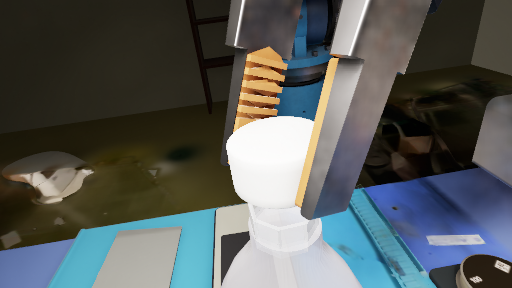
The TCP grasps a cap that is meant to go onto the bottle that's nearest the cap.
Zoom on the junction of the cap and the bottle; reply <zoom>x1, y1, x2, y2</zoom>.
<zoom>210, 98, 400, 288</zoom>
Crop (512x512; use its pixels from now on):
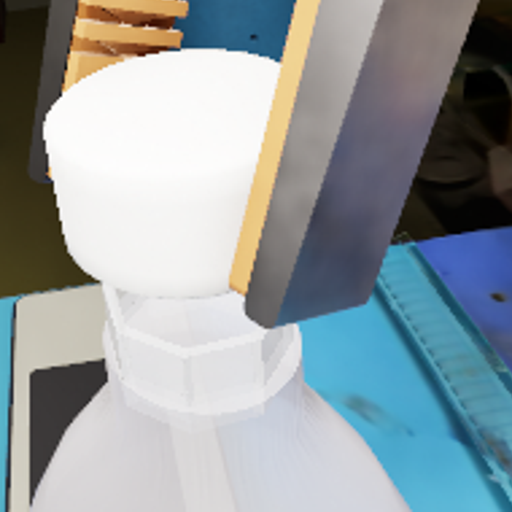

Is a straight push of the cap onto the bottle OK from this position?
No. Move the cap 2.8 mm away from the viewer. Then push it straight on.

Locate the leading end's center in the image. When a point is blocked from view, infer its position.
(190, 220)

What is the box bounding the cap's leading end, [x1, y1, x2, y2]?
[65, 156, 320, 306]

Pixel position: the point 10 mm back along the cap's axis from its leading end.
(182, 148)

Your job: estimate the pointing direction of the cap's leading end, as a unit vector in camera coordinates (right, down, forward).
[0.13, 0.88, 0.46]

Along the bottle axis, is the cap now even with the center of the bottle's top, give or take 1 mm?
no

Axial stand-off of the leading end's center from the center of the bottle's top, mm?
12.4 mm

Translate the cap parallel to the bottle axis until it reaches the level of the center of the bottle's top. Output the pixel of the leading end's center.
(197, 301)
